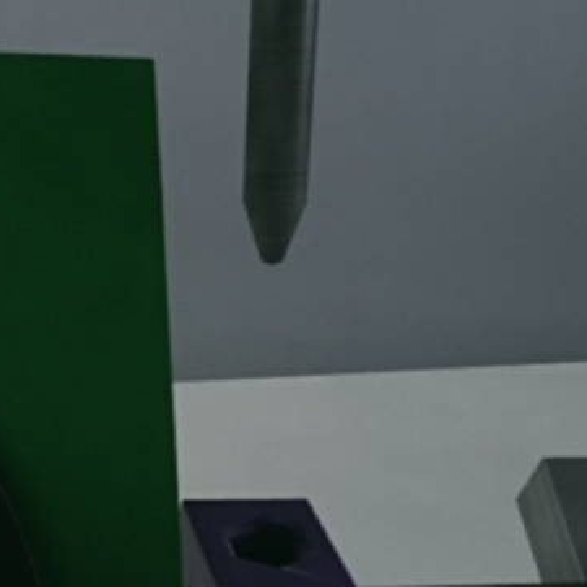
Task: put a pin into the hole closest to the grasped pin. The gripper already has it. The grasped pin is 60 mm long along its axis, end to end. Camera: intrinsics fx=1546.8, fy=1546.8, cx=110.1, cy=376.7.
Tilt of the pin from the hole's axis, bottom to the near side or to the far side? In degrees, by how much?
0.0 deg
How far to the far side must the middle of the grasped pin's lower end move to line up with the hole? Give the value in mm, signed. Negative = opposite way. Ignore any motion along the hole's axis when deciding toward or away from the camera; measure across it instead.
0
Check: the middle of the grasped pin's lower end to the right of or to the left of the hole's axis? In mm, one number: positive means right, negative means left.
-3
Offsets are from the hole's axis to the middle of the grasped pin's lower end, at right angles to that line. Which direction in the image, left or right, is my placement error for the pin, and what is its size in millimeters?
Left, 3 mm
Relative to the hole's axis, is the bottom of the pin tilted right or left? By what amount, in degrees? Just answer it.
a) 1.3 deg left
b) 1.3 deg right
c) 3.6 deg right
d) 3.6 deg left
c
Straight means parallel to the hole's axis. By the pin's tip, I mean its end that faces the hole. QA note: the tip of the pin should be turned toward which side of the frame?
Left
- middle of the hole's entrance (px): [266, 541]
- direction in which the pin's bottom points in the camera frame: [-0.01, 0.92, 0.39]
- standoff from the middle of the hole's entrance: 29 mm
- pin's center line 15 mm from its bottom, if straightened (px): [290, 105]
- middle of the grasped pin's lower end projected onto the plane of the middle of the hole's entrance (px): [239, 536]
